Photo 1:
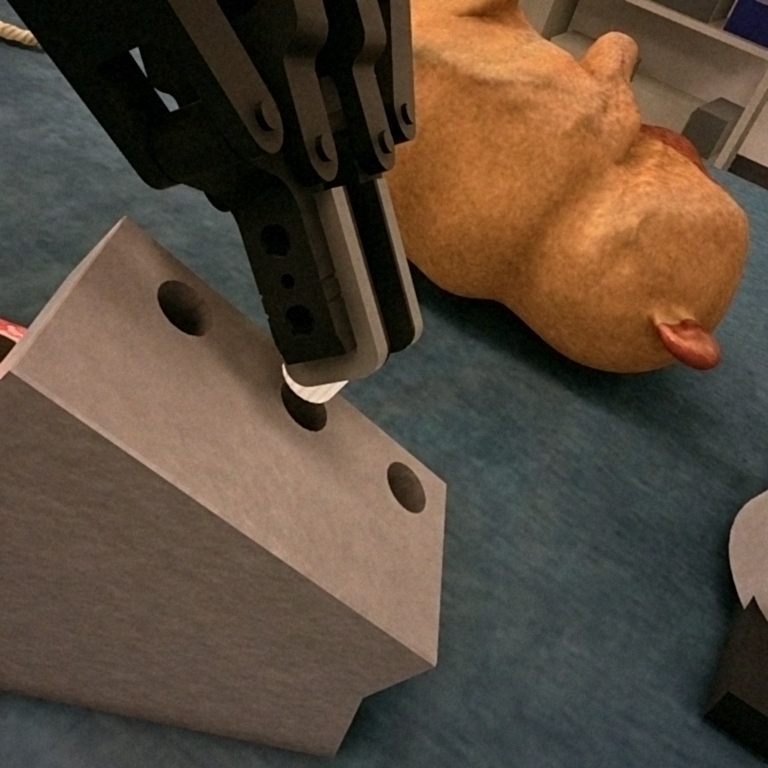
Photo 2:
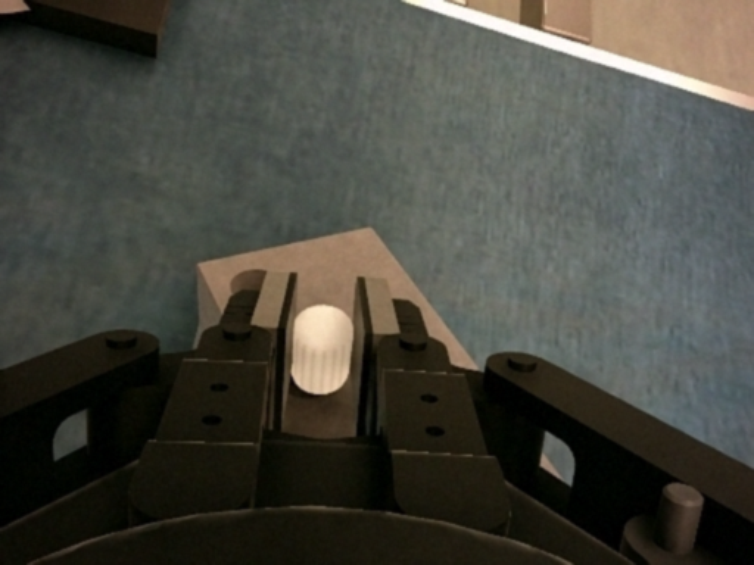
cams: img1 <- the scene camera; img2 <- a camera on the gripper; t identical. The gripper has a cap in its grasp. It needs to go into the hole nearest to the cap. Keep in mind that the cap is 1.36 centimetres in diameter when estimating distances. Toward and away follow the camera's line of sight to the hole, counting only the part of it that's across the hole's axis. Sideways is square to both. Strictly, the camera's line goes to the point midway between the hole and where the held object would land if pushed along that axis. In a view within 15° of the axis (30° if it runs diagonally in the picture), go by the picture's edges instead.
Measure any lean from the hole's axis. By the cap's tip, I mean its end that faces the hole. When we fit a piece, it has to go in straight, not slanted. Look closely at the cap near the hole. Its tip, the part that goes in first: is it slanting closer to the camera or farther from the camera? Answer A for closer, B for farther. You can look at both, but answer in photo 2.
B
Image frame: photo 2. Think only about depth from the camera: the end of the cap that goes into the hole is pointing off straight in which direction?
Away from the camera
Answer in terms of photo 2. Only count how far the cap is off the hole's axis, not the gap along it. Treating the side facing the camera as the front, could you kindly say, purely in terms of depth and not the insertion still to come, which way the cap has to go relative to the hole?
Toward the back
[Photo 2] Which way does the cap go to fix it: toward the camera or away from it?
Away from the camera, 4.2 mm.
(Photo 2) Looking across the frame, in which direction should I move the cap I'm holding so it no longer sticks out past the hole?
To the left.
